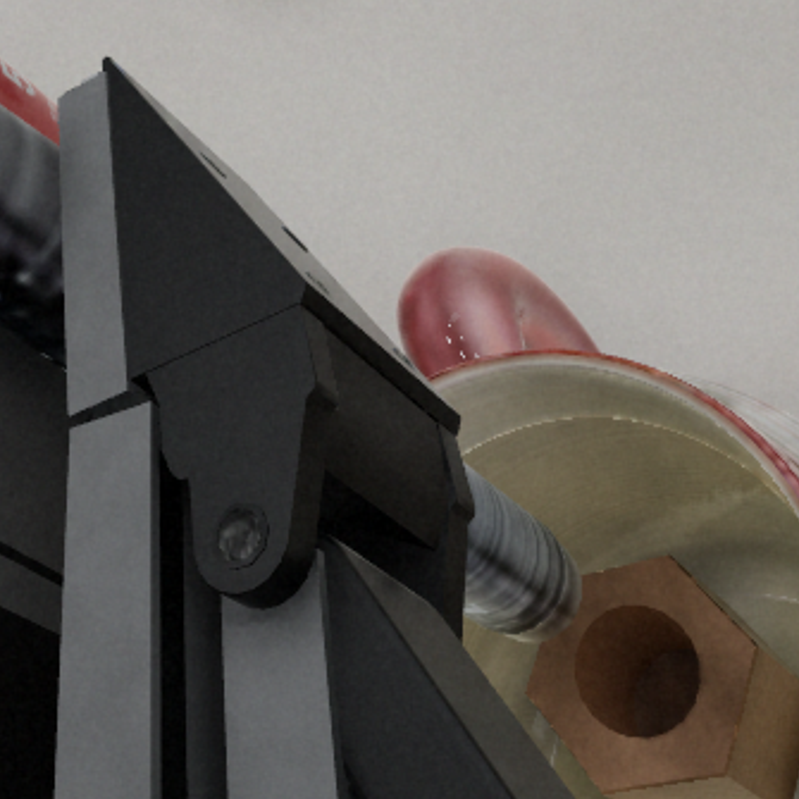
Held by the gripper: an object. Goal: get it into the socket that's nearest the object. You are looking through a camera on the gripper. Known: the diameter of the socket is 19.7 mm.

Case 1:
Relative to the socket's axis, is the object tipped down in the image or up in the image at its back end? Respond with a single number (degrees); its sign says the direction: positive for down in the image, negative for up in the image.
2

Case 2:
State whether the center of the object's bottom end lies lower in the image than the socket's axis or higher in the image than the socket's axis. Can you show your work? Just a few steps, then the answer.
Leading end at [535, 591], socket at [635, 669]
Gap along the axis ≈ 22.9 mm
Pushed straight in, it lands at [600, 637]
Its miss has a component of 39.8 px up in the image
Scale that way ≈ 6.66 px/mm
Offset = 39.8 / 6.66 = 6.0 mm
So: Higher

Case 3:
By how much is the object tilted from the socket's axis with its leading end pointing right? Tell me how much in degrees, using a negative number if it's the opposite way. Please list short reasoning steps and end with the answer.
Leading end at [535, 591]
50 mm back along its center line: [371, 475]
If it were straight, that would be at [363, 466]
The difference has a component of 6.4 px right
At about 7.0 px/mm, that's 6.4 / 7.0 = 0.9 mm
Its back end leans asin(0.9 / 50) = 1° that way, so its leading end points left
So: -1
